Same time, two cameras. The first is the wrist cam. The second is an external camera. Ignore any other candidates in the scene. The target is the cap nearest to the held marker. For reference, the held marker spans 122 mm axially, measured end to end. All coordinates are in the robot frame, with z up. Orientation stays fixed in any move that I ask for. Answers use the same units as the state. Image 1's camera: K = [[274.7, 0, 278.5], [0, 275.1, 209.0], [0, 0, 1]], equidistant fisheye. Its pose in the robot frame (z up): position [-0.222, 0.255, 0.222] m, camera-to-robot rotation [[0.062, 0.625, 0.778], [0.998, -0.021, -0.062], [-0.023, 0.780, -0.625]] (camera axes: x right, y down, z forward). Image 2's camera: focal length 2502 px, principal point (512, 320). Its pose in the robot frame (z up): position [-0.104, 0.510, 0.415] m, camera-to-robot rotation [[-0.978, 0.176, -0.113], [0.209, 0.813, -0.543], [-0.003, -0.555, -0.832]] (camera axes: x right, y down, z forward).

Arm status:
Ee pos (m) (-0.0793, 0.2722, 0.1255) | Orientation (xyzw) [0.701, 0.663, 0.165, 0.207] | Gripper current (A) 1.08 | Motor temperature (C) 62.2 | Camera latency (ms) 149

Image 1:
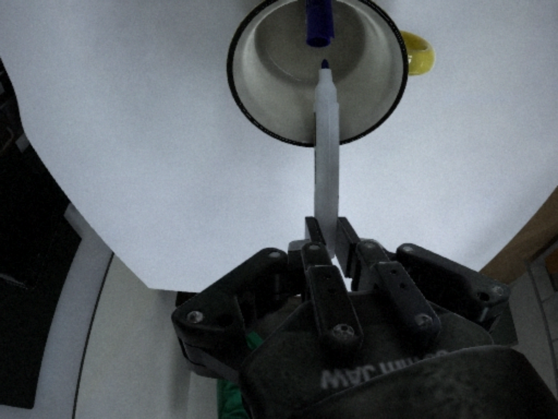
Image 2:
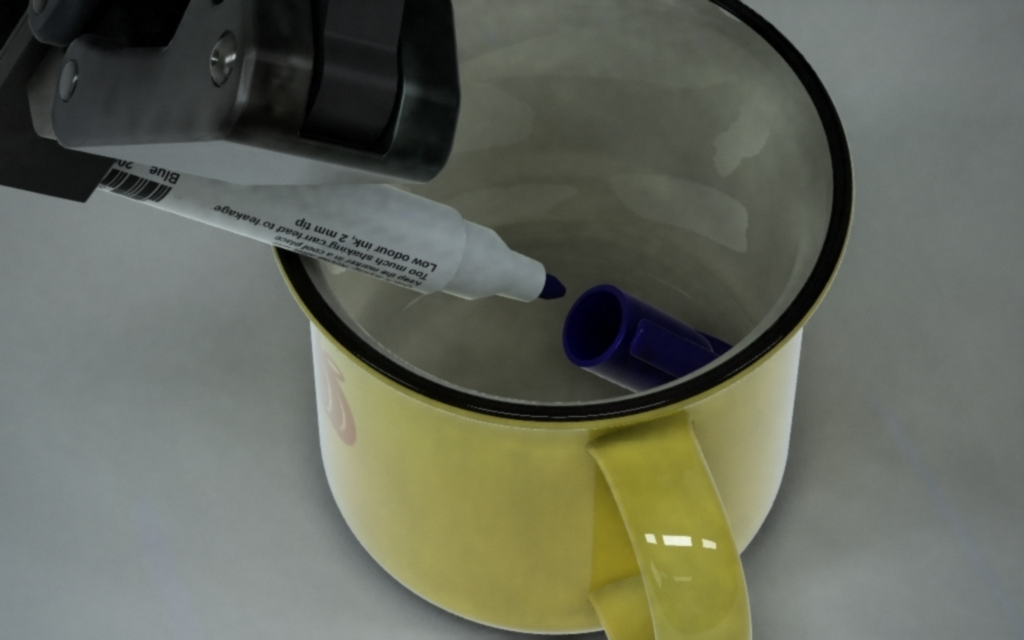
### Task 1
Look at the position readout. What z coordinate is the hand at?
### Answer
0.1255
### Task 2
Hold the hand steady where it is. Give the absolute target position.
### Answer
(-0.0793, 0.2722, 0.1255)
